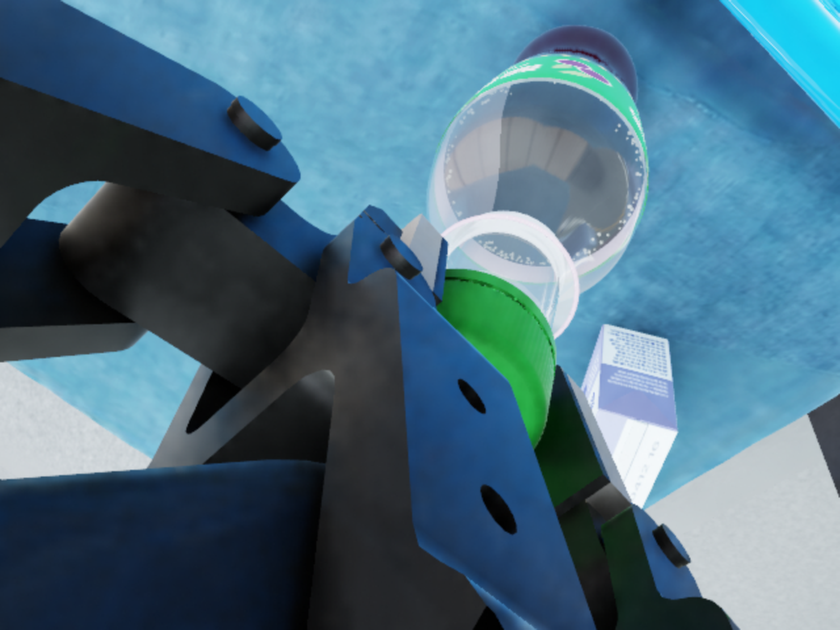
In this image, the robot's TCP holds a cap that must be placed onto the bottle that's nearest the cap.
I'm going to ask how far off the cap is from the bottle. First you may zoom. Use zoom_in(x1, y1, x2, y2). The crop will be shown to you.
zoom_in(240, 170, 570, 500)
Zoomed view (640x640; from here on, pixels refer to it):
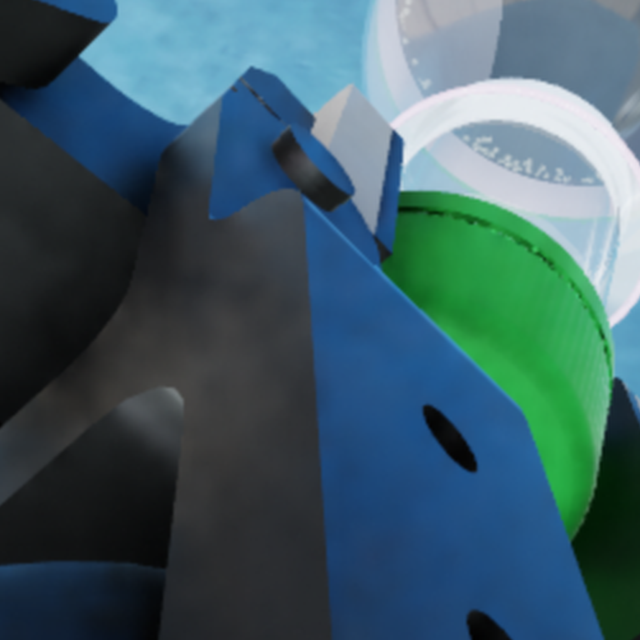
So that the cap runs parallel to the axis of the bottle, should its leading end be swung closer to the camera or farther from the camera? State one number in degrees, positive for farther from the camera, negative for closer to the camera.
-2
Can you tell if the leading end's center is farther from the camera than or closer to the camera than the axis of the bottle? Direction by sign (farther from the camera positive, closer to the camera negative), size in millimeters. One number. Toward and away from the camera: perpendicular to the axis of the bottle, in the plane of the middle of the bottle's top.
-2.8
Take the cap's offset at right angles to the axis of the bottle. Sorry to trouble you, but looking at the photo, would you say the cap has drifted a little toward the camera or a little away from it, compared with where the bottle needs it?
toward
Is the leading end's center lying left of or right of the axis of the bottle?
Left
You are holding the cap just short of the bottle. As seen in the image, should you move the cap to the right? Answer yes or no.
Yes
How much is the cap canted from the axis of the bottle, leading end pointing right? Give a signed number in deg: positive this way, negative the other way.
-1
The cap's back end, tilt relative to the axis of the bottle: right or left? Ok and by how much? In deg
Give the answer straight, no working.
Right, 1 deg
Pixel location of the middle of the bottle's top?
(470, 309)
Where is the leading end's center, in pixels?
(435, 350)
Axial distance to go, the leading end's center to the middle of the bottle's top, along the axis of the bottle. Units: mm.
12.3 mm
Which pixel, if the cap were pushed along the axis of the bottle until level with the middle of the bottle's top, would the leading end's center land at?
(463, 280)
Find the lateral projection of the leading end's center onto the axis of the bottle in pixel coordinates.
(443, 381)
